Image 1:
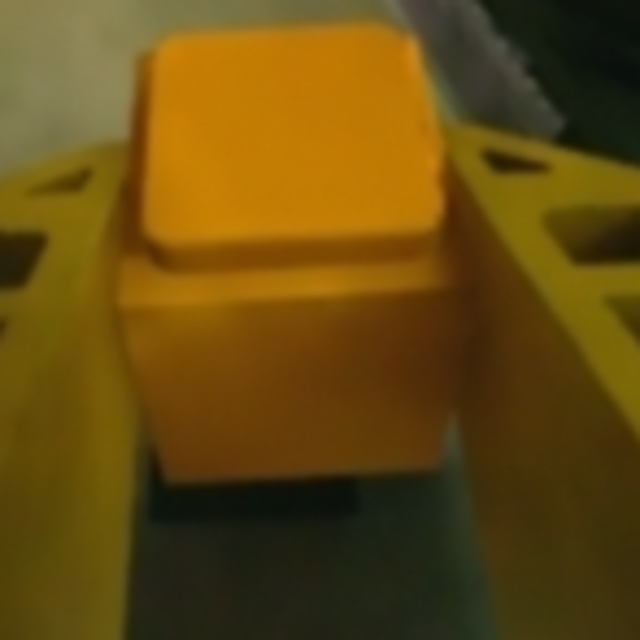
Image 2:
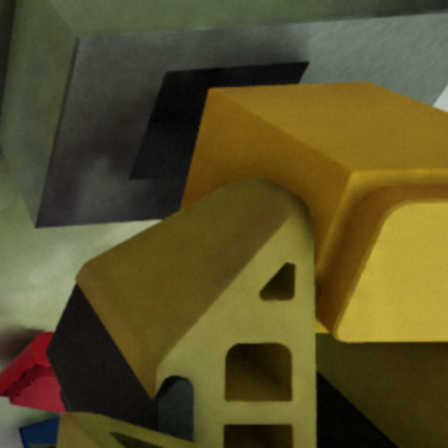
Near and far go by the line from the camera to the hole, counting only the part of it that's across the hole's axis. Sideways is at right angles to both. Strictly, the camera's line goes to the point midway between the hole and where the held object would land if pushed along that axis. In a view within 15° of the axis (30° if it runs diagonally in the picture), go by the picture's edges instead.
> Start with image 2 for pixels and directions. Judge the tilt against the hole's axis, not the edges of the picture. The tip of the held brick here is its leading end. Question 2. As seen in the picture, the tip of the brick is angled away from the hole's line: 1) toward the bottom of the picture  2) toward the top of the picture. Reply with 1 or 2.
1
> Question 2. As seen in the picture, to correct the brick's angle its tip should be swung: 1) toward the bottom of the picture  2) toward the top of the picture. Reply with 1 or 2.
2
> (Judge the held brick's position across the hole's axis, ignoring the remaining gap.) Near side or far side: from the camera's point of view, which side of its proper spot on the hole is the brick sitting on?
Far side
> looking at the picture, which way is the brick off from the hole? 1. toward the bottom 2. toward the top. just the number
2
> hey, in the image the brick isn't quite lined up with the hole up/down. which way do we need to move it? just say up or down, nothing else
down
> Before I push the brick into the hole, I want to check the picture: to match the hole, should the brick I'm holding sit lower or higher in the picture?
lower
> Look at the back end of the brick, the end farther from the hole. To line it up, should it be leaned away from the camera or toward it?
Away
